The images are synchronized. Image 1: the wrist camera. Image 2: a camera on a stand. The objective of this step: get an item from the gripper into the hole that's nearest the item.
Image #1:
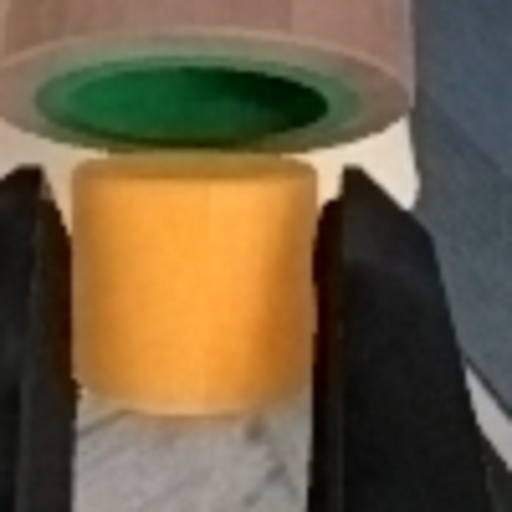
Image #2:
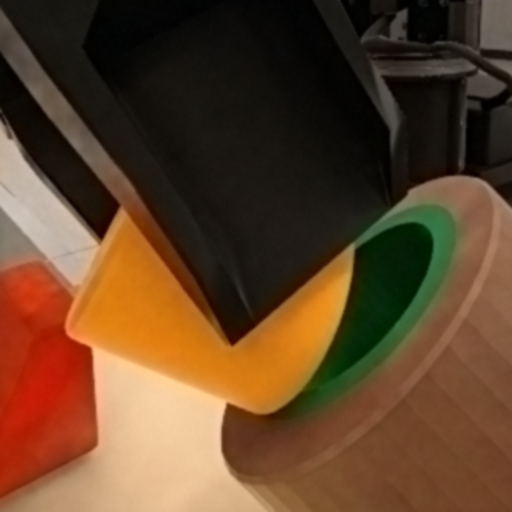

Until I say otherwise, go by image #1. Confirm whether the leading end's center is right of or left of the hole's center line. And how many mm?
0.3 mm left
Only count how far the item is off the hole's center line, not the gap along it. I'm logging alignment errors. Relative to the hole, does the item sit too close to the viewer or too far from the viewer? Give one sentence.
It sits too far from the viewer.
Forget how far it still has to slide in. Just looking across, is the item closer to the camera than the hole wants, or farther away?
farther away
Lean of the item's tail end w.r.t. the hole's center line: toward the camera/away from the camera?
Away
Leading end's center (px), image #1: [194, 162]
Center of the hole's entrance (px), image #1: [197, 108]
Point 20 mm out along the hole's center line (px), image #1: [194, 294]
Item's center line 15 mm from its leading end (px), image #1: [194, 295]
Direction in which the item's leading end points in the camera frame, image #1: [0.00, -0.99, -0.14]
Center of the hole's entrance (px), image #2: [349, 301]
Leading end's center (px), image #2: [299, 304]
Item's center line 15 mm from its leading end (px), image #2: [192, 255]
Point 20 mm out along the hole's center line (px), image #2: [241, 189]
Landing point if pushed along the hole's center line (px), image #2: [325, 331]
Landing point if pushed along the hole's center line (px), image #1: [194, 120]
